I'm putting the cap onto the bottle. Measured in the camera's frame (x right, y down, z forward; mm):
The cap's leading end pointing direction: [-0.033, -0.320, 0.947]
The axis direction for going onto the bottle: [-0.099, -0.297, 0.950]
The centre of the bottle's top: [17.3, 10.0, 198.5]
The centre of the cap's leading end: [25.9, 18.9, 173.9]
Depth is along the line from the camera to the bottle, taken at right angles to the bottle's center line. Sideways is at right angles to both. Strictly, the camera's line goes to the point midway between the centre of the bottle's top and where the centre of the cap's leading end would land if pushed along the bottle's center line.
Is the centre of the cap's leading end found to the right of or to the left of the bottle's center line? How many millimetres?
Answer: 4.6 mm right

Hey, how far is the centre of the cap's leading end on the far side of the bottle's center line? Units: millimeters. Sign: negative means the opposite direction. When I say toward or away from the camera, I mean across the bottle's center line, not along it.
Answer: 3.9

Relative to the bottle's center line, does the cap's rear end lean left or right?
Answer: Left
